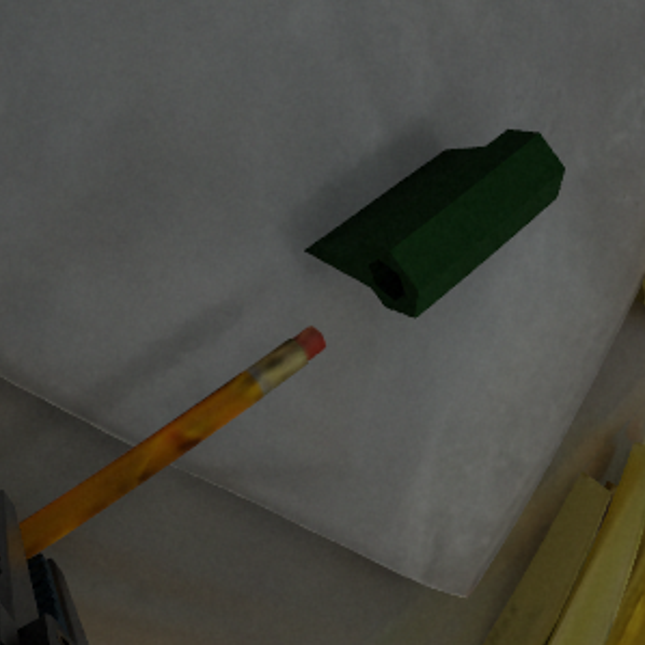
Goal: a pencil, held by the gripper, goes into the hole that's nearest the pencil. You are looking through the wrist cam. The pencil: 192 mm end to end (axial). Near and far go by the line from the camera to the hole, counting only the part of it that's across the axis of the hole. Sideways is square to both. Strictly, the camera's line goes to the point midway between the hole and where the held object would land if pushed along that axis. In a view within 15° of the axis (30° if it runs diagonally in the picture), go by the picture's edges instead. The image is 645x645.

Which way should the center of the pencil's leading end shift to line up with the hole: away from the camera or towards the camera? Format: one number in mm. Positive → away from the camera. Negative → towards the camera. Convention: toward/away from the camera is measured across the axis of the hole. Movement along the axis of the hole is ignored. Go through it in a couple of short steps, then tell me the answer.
Leading end at [319, 335], hole at [387, 280]
Gap along the axis ≈ 18.5 mm
Pushed straight in, it lands at [379, 289]
Its miss has a component of 11.8 px away from the camera
Scale that way ≈ 1.92 px/mm
Offset = 11.8 / 1.92 = 6.1 mm
So: -6.1
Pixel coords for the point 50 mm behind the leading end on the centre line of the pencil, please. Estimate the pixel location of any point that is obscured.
[133, 467]
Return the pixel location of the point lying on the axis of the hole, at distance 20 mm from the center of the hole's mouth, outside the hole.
[320, 331]
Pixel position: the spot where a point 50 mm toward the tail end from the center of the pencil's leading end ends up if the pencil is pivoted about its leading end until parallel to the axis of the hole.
[134, 469]
